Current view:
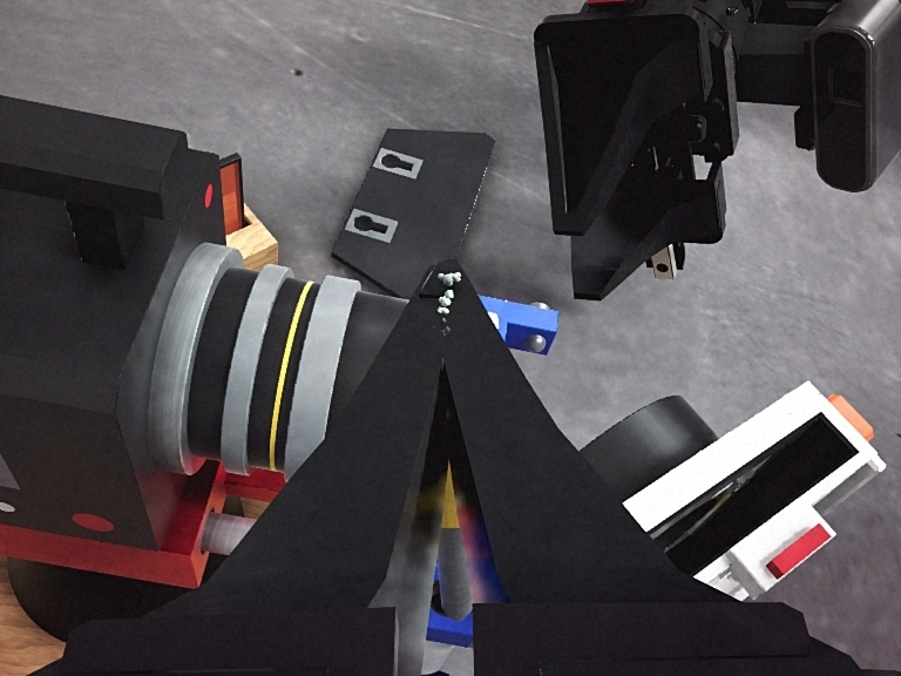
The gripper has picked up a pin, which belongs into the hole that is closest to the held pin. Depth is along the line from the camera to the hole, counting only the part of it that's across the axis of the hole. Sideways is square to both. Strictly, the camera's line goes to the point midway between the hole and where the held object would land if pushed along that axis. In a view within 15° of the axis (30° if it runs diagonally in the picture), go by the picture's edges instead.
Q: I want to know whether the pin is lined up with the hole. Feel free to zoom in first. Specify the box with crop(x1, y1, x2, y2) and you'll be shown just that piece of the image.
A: crop(370, 496, 550, 676)
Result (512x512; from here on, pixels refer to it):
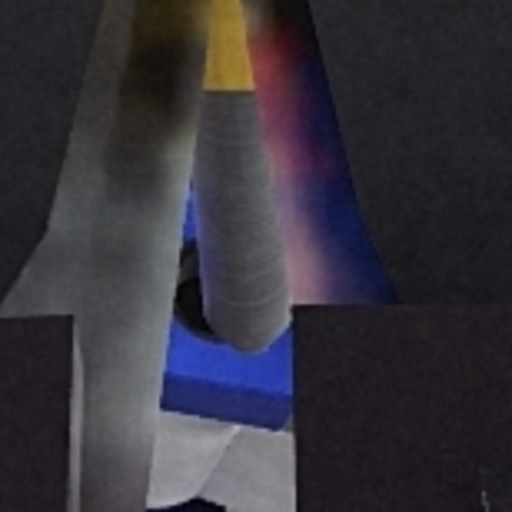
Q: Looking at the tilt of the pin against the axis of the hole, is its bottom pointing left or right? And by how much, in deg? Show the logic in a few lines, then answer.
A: Bottom at (250, 330)
30 mm back along its center line: (239, 149)
If it were straight, that would be at (317, 191)
The difference has a component of 88.3 px left
At about 14.64 px/mm, that's 88.3 / 14.64 = 6.0 mm
Its upper end leans asin(6.0 / 30) = 12° that way, so its bottom points right
So: Right, 12°
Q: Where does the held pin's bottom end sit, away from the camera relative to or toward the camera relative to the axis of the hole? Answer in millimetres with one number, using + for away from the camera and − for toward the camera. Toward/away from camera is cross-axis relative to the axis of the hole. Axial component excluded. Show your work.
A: Bottom at (250, 330), hole at (220, 287)
Gap along the axis ≈ 12.0 mm
Pushed straight in, it lands at (228, 377)
Its miss has a component of 77.1 px toward the camera
Scale that way ≈ 11.88 px/mm
Offset = 77.1 / 11.88 = 6.5 mm
So: -6.5
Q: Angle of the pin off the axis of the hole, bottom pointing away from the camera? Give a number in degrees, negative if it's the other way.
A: -1
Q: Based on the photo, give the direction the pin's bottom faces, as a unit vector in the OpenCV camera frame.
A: [0.03, 0.65, 0.76]
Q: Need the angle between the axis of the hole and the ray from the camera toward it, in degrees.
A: 20°
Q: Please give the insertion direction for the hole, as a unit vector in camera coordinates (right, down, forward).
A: [-0.15, 0.56, 0.81]
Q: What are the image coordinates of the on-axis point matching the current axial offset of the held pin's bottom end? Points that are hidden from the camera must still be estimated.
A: (241, 237)
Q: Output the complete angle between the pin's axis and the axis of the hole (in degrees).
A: 12°
